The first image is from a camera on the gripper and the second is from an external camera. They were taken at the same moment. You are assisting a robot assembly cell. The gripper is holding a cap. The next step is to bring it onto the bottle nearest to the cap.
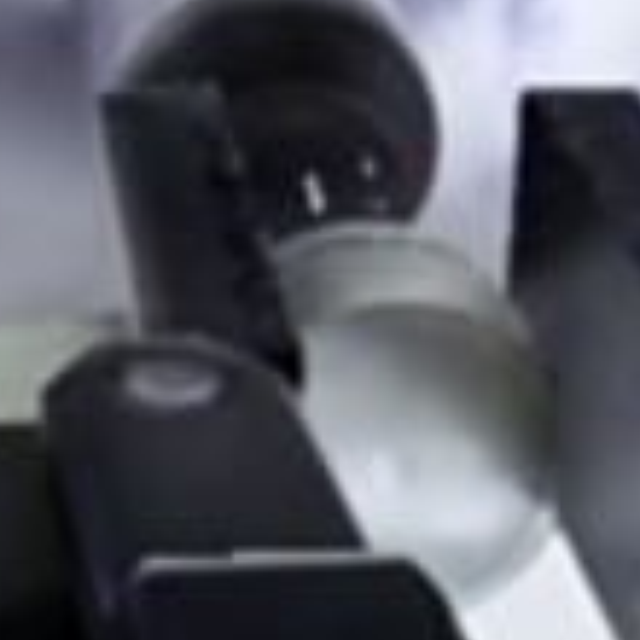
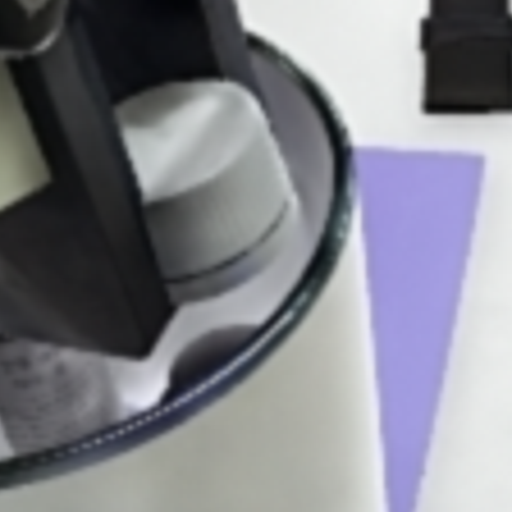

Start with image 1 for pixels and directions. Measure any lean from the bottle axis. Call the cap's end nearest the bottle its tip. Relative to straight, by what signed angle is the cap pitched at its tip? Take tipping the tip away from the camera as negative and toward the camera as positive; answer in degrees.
-10°
